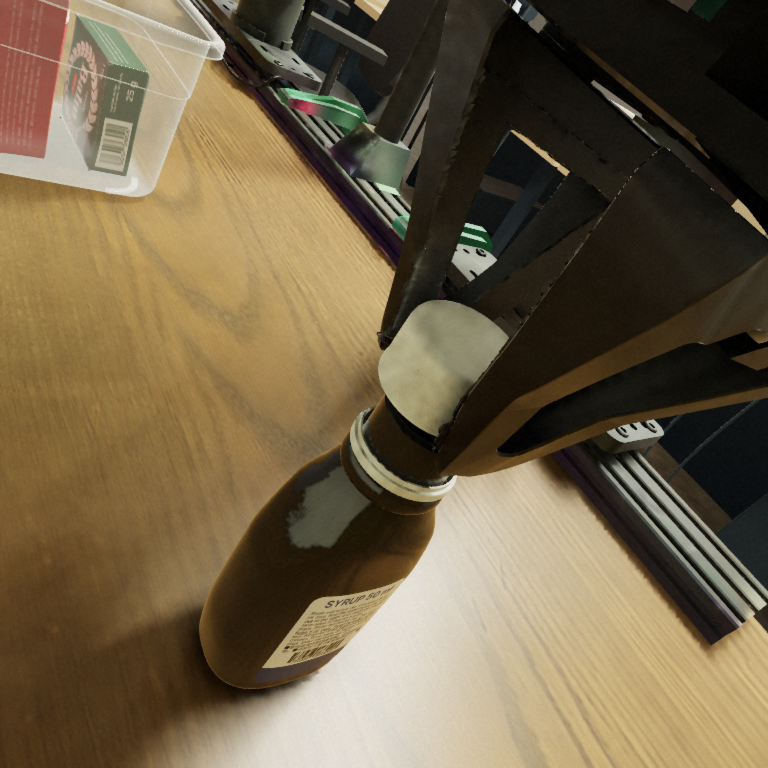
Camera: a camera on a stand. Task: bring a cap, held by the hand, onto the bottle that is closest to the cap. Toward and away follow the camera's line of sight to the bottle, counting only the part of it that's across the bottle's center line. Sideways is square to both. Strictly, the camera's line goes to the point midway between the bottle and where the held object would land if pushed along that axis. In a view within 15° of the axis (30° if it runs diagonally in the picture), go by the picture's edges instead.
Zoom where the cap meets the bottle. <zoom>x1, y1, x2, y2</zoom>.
<zoom>310, 320, 500, 510</zoom>
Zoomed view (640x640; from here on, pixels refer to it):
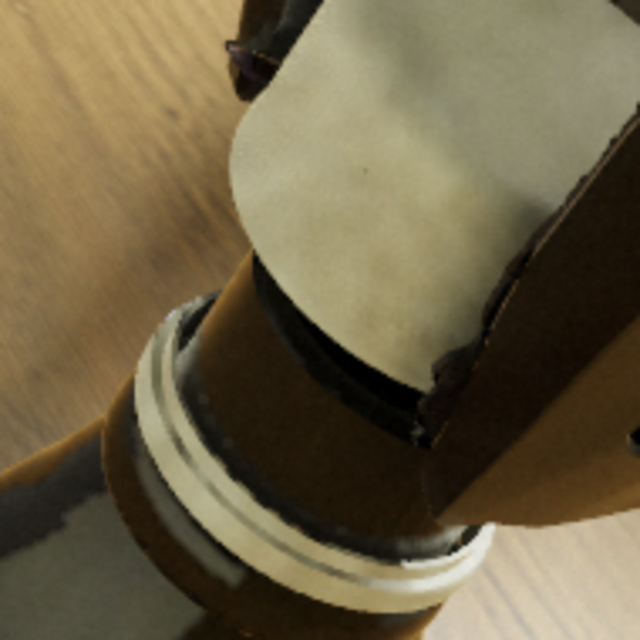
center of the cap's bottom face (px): (422, 236)
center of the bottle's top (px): (408, 322)
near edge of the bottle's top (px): (351, 403)
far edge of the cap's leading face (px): (494, 141)
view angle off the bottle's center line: 58°
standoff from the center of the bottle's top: 0.0064 m
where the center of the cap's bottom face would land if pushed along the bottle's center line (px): (375, 300)
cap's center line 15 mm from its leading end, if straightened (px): (540, 73)
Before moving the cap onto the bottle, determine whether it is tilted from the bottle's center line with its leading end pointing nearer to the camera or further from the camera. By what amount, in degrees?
further, 7°
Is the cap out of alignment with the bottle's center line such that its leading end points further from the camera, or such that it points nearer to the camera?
further
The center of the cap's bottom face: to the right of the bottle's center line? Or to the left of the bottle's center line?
left
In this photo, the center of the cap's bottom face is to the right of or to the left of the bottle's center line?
left
